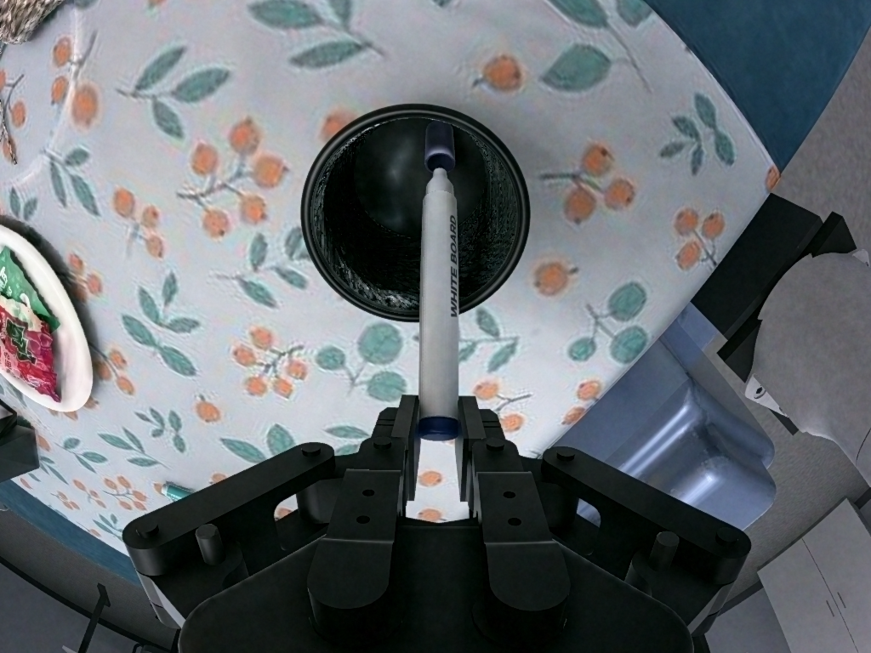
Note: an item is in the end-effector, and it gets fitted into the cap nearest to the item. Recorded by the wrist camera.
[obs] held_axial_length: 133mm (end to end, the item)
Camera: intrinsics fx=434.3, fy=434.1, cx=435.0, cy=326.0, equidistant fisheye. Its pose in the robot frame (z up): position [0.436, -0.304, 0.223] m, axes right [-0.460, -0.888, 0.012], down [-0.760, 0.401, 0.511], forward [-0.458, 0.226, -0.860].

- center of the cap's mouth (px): (440, 163)
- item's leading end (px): (439, 164)
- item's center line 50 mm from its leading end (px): (439, 242)
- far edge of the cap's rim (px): (440, 173)
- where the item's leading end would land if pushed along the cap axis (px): (439, 153)
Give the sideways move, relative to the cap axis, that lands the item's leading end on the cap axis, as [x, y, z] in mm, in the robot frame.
[-5.6, 2.6, -3.8]
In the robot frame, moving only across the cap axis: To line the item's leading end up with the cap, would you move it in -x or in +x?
-x
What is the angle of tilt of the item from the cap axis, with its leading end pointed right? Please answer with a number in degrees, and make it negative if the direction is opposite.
0.8
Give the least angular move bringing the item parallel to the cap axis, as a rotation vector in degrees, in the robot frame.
[0, -1, 0]
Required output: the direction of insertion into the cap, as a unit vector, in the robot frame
[0.47, -0.25, -0.85]
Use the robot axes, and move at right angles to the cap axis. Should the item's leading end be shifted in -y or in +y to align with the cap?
+y
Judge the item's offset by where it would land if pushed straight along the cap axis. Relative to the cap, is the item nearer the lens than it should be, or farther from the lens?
Nearer
